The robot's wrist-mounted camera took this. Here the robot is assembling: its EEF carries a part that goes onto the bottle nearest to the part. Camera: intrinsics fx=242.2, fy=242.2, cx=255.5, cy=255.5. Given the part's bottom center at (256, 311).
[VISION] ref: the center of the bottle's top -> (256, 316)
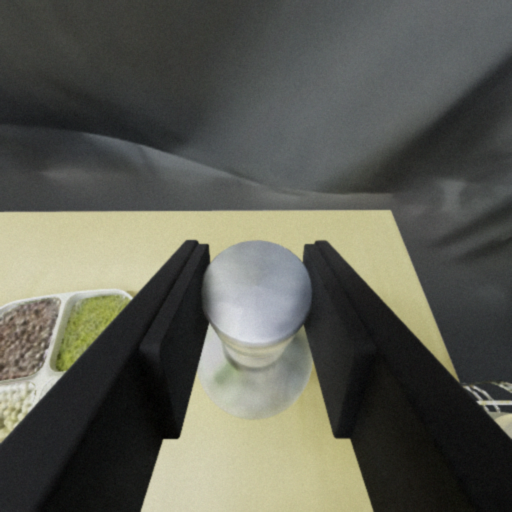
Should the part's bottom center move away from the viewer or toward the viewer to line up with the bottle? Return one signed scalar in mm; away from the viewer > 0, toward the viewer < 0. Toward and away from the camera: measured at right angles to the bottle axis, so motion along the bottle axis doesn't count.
-0.3
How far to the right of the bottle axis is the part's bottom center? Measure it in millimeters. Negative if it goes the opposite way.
-0.2
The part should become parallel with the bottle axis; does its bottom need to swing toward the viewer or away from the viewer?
Toward
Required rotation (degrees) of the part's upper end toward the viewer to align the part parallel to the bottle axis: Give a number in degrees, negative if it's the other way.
-2.0
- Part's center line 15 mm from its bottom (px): (256, 295)
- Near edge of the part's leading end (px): (253, 358)
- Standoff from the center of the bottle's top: 4.5 mm
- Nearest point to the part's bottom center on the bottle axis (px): (256, 312)
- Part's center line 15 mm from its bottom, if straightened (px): (257, 294)
